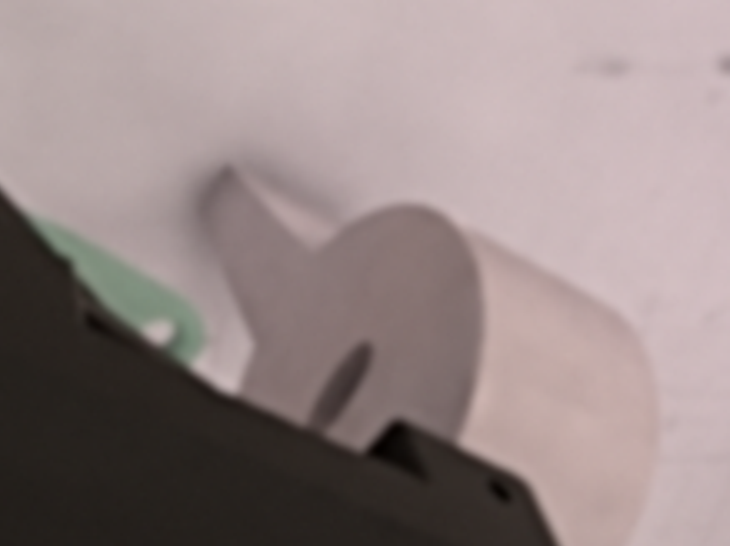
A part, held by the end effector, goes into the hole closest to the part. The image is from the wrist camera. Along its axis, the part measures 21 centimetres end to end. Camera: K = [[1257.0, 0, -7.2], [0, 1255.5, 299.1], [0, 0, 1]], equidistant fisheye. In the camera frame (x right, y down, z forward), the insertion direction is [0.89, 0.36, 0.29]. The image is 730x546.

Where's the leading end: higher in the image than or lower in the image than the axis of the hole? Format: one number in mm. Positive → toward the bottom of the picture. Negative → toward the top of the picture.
3.0
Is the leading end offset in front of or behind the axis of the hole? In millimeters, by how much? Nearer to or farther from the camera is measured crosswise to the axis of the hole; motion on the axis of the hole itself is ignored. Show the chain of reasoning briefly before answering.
Leading end at [200, 352], hole at [338, 390]
Gap along the axis ≈ 29.3 mm
Pushed straight in, it lands at [345, 413]
Its miss has a component of 15.0 px toward the viewer
Scale that way ≈ 3.28 px/mm
Offset = 15.0 / 3.28 = 4.6 mm
Answer: In front, 4.6 mm
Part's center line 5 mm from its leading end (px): [173, 340]
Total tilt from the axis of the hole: 1°
